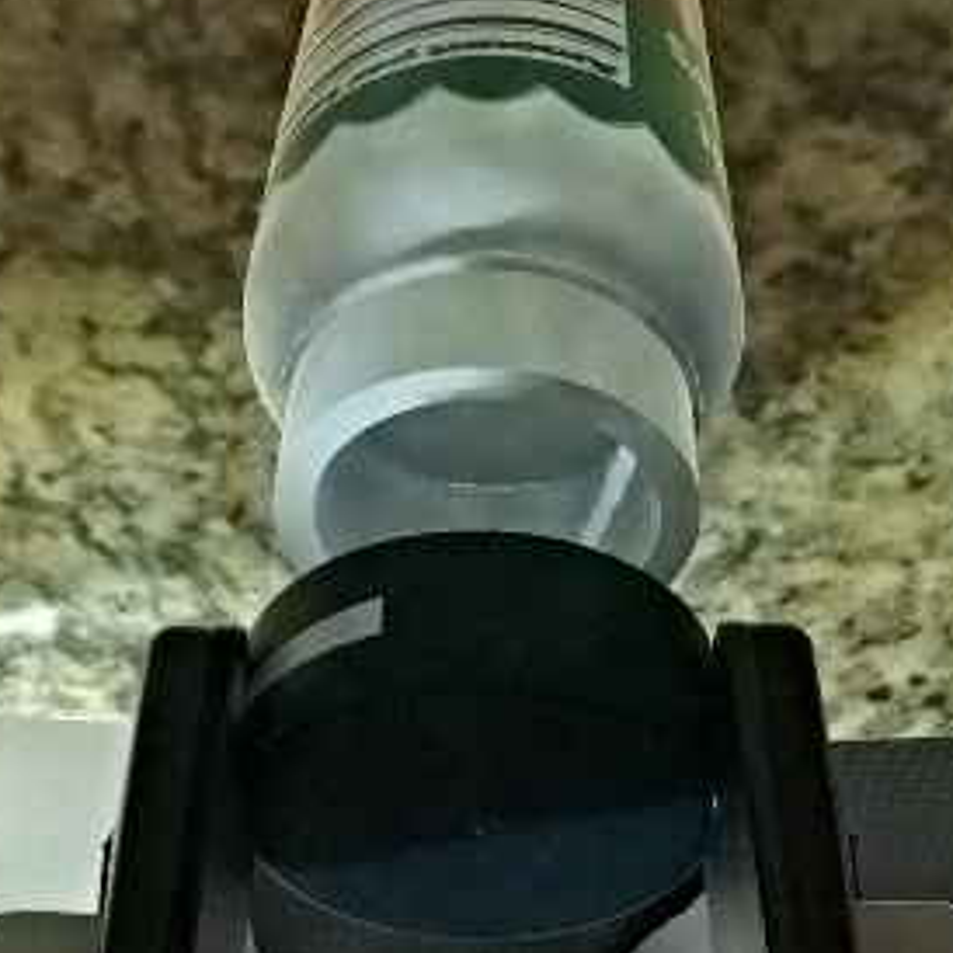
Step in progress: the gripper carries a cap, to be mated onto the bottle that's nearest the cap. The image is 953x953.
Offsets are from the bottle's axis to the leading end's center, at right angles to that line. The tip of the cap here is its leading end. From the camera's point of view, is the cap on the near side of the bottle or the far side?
The far side.
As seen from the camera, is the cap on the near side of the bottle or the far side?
far
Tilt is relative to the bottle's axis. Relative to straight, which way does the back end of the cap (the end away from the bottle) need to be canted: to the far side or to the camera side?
Far side
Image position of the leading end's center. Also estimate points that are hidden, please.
(479, 688)
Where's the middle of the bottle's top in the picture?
(486, 524)
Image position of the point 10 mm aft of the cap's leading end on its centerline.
(479, 783)
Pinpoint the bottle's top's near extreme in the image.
(490, 367)
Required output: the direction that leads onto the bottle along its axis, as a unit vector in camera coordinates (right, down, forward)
[-0.04, -0.57, 0.82]
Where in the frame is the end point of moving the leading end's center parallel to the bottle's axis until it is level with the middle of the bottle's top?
(481, 557)
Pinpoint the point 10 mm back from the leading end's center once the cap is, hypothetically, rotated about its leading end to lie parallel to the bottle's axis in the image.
(477, 786)
